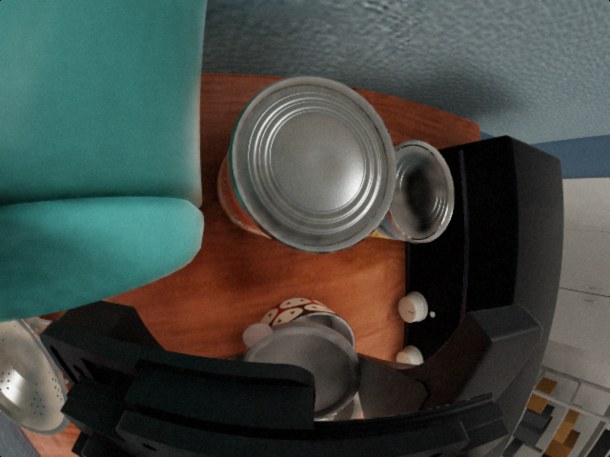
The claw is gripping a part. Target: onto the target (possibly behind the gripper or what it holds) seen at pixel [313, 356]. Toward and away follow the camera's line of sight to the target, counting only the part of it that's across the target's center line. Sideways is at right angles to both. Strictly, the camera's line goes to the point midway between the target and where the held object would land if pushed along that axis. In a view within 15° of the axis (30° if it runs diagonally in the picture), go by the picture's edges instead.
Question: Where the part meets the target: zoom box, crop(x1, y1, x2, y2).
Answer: crop(180, 247, 390, 457)
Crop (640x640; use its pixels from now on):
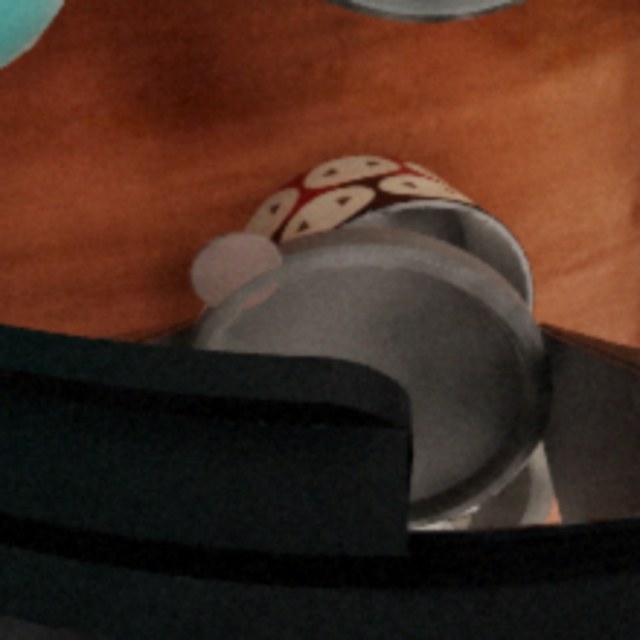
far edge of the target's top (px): (469, 416)
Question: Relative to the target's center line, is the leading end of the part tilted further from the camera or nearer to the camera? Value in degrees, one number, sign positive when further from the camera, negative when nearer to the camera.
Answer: 11.6
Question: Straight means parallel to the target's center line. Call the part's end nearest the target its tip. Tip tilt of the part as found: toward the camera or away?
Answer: As found, the tip is tilted 11.6° away from the camera.
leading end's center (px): (366, 382)
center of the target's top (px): (406, 334)
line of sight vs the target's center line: 38.3°
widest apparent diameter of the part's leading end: 356 px
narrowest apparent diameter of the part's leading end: 280 px
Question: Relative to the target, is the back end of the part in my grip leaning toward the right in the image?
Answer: No
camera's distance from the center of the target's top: 17.4 cm
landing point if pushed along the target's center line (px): (339, 342)
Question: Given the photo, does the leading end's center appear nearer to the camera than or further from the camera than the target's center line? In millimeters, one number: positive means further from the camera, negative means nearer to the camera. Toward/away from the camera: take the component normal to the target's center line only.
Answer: -8.5
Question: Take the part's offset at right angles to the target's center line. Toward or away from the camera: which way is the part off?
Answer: Toward the camera
